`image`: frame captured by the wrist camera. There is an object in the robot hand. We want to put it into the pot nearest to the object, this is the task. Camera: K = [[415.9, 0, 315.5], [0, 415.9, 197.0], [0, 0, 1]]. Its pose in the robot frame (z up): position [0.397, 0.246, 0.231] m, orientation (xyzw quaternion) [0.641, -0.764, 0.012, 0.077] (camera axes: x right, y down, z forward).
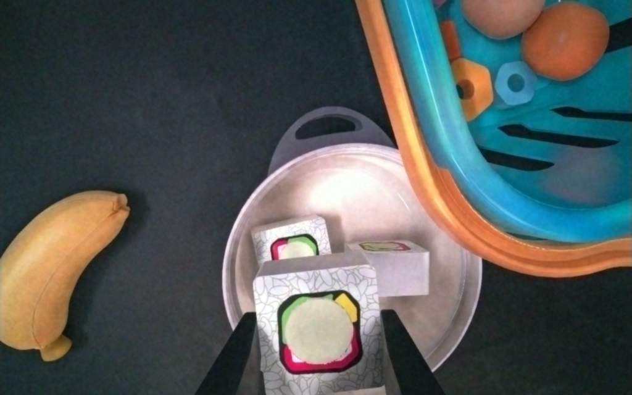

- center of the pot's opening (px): [357, 276]
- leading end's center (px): [318, 308]
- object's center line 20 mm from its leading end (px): [320, 330]
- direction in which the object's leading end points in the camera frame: [-0.02, -0.07, 1.00]
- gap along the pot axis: 33.6 mm
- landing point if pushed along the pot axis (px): [307, 281]
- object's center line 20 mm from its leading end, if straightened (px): [327, 331]
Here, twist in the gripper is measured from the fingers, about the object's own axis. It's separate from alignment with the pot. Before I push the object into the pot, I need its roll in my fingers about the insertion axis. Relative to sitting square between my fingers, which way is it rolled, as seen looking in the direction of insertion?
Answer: Counterclockwise
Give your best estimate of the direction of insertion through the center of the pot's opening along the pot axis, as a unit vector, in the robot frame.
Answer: [0.00, 0.00, -1.00]
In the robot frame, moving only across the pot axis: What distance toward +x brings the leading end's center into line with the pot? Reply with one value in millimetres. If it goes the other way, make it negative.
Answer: -2.7
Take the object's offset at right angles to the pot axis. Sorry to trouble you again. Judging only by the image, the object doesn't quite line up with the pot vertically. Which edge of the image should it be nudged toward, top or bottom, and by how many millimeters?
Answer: Top, 1.0 mm
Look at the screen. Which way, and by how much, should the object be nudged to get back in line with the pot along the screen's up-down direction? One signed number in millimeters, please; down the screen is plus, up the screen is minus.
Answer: -1.0 mm
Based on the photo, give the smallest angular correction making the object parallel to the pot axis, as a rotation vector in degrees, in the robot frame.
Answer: [6, -2, 0]
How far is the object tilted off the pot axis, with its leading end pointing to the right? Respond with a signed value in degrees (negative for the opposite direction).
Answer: +7
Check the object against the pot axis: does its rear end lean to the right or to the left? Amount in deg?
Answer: left, 7°
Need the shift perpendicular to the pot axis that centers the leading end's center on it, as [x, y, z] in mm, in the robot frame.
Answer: [-2.7, -21.7, 0.0]
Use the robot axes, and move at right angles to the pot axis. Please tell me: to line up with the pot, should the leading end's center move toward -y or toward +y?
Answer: -y
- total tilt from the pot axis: 7°
